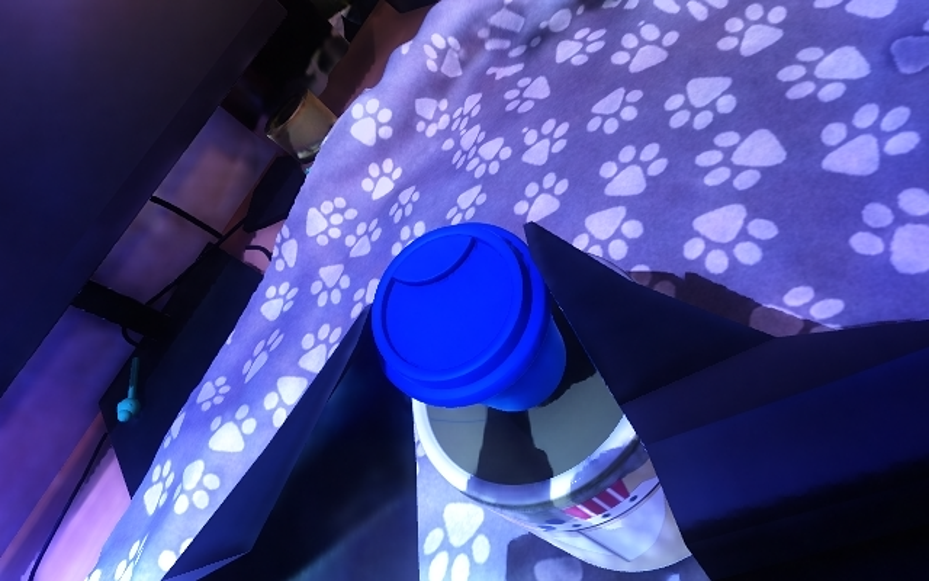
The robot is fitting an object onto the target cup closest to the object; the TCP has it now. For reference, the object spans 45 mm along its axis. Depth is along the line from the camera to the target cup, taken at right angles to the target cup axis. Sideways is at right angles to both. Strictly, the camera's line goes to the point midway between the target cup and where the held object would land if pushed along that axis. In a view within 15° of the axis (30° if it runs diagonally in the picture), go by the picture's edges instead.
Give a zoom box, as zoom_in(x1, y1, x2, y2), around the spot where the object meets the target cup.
zoom_in(230, 61, 750, 581)
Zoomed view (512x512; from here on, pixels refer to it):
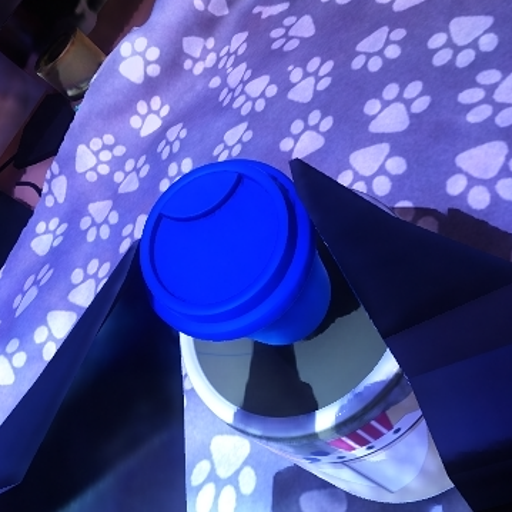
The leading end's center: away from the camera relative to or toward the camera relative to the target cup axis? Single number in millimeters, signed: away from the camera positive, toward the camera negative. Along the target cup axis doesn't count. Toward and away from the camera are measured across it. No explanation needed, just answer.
-4.7
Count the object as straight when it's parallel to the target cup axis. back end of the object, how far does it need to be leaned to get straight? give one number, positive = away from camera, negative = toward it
+14°
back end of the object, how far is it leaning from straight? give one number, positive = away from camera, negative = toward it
-14°
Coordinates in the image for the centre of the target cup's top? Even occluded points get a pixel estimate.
(285, 297)
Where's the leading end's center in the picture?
(282, 295)
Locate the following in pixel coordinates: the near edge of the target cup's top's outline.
(391, 379)
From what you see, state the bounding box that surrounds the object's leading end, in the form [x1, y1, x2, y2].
[235, 247, 332, 346]
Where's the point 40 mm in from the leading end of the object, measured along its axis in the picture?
(219, 242)
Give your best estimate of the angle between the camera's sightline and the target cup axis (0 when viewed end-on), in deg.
37°
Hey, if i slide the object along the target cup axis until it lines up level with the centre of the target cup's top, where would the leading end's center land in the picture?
(295, 305)
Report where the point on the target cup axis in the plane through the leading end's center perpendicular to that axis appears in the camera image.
(271, 286)
